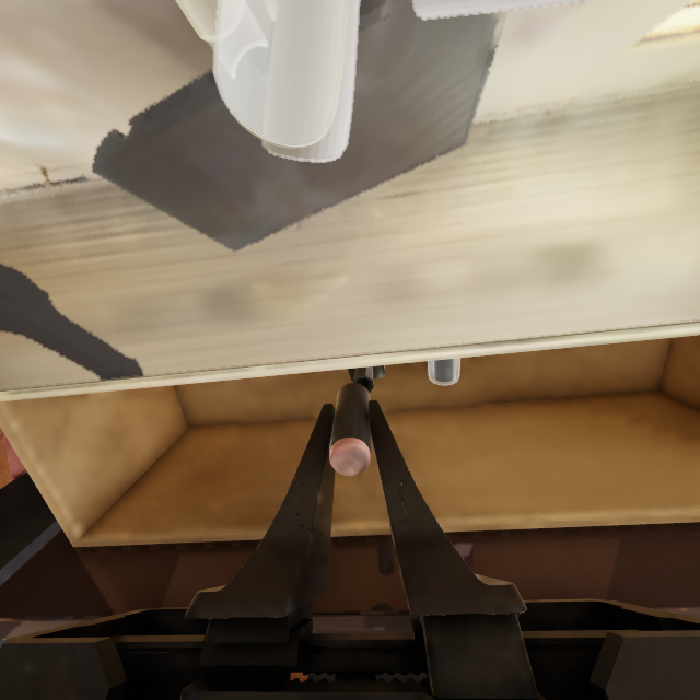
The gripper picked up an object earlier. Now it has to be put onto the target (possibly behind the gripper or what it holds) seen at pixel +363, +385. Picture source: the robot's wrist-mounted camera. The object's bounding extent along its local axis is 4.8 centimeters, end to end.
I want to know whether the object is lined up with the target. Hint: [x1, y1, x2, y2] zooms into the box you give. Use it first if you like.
[280, 320, 430, 470]
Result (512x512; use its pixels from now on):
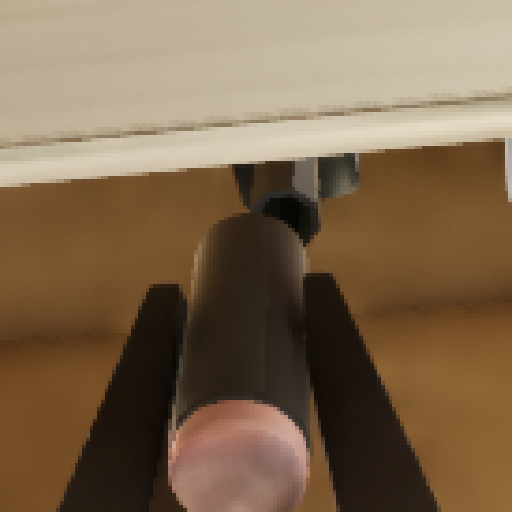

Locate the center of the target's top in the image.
(284, 220)

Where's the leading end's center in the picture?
(251, 263)

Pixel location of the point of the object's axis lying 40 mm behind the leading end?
(240, 437)

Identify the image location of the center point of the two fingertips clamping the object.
(234, 291)

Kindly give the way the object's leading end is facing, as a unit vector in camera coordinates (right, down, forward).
[0.04, -0.35, 0.94]

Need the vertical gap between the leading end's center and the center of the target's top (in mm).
25.1 mm

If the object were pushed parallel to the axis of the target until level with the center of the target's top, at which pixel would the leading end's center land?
(257, 194)

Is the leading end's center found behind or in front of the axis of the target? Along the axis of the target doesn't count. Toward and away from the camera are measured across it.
in front

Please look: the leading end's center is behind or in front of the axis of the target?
in front

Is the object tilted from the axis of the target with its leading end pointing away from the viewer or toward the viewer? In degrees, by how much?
toward, 1°

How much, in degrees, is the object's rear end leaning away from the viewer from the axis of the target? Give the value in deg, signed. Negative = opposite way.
1

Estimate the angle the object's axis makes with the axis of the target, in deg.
1°
